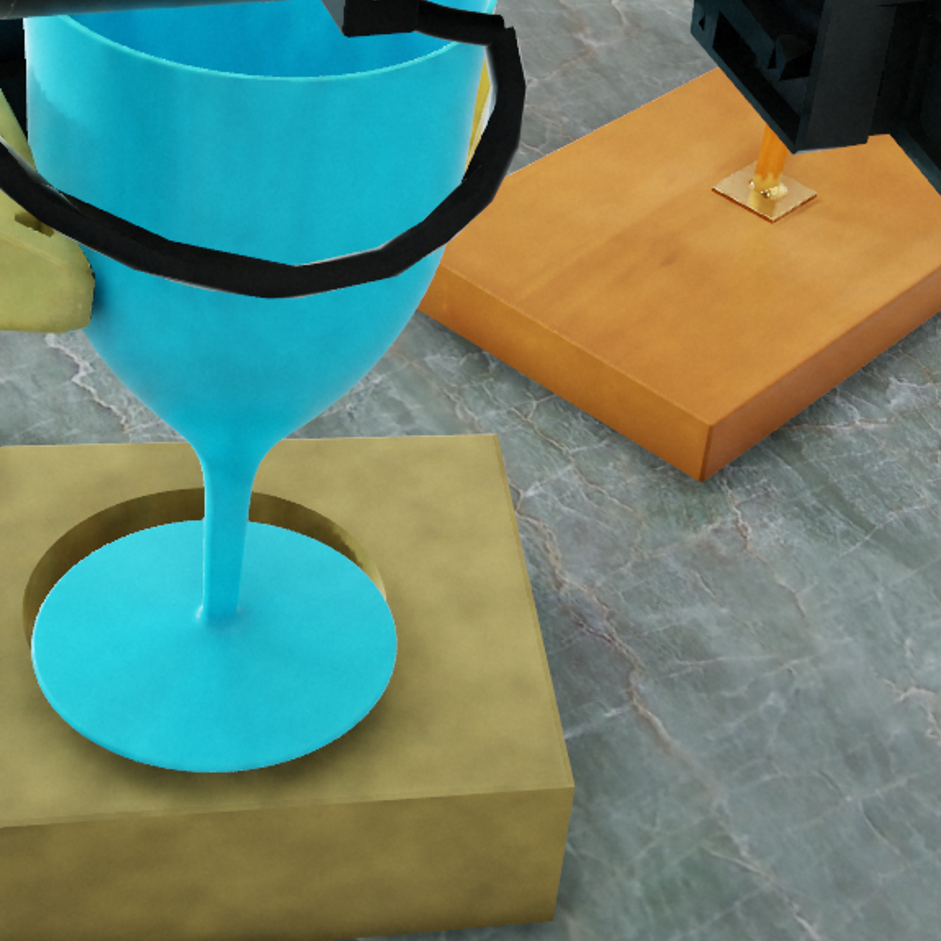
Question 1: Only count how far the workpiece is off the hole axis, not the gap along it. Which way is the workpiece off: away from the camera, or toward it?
toward
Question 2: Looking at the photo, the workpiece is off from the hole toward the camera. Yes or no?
Yes
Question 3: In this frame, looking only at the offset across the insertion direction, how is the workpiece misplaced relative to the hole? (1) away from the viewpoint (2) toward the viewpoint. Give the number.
2
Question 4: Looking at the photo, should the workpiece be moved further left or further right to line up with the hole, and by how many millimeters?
Further left, 2.5 mm
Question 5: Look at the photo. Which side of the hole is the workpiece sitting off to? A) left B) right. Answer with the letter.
B
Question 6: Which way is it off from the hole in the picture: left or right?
Right
